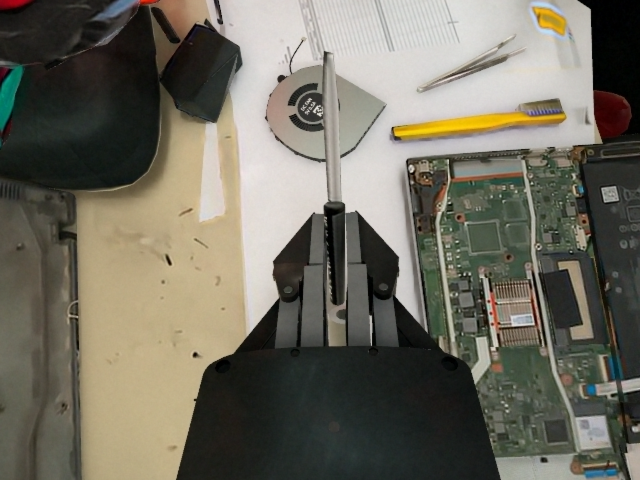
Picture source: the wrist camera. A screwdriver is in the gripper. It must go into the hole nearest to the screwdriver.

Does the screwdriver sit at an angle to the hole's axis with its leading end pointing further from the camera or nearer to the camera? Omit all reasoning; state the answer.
Further
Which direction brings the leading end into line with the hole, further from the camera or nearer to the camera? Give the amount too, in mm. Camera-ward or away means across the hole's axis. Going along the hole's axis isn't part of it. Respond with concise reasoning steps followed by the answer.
Leading end at (337, 298), hole at (344, 314)
Gap along the axis ≈ 13.2 mm
Pushed straight in, it lands at (338, 316)
Its miss has a component of 2.4 px nearer to the camera
Scale that way ≈ 0.92 px/mm
Offset = 2.4 / 0.92 = 2.6 mm
=> Further, 2.6 mm
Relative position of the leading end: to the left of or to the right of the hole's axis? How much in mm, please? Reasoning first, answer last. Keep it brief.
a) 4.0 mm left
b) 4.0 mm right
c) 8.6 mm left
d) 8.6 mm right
Leading end at (337, 298), hole at (344, 314)
Gap along the axis ≈ 13.2 mm
Pushed straight in, it lands at (338, 316)
Its miss has a component of 6.4 px to the left
Scale that way ≈ 1.59 px/mm
Offset = 6.4 / 1.59 = 4.0 mm
=> a
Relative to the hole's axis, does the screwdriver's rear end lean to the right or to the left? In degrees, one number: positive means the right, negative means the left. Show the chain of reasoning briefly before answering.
Leading end at (337, 298)
50 mm back along its center line: (334, 237)
If it were straight, that would be at (334, 222)
The difference has a component of 0.1 px to the right
At about 1.84 px/mm, that's 0.1 / 1.84 = 0.1 mm
Its rear end leans asin(0.1 / 50) = 0° that way
=> 0
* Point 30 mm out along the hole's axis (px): (343, 272)
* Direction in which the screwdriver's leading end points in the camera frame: [0.06, 0.75, 0.66]
